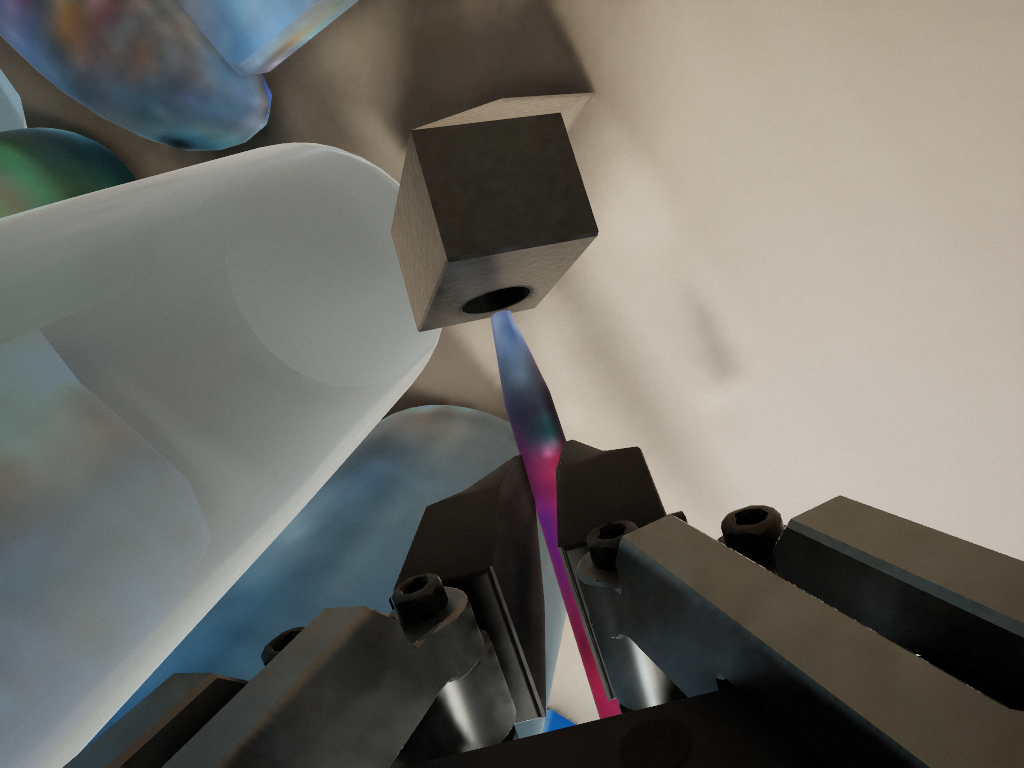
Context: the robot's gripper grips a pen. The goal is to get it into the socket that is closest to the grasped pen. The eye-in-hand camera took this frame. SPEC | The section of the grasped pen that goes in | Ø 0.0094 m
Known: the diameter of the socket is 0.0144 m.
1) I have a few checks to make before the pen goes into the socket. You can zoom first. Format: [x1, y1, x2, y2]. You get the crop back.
[380, 260, 620, 500]
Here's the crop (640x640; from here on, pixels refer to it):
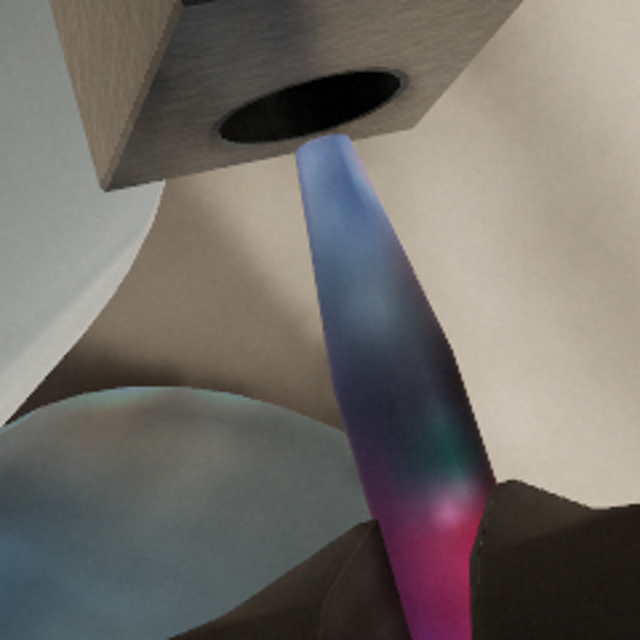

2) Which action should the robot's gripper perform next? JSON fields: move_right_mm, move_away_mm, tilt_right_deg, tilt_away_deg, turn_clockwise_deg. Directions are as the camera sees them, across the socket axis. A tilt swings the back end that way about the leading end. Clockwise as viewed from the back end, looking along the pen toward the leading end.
{"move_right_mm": -0.1, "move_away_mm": 0.4, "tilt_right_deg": -1, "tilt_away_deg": 3, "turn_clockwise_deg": 0}

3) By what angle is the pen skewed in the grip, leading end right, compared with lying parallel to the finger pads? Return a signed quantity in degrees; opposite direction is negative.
-1.9

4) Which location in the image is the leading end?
(321, 145)

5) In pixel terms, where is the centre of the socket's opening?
(310, 108)

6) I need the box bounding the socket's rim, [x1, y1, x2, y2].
[218, 71, 400, 143]

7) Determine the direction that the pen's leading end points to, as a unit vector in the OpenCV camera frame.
[-0.29, -0.93, 0.20]

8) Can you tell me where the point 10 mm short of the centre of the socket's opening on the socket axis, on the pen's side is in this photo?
(345, 231)

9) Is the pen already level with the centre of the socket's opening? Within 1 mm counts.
no

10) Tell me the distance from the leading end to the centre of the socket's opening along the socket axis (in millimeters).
3.2 mm

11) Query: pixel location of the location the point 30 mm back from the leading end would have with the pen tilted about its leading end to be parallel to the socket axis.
(432, 524)

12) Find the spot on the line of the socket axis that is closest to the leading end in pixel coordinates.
(321, 146)

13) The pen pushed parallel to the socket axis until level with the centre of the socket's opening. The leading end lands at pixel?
(310, 107)

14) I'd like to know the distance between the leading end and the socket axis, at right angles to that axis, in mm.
0.4 mm
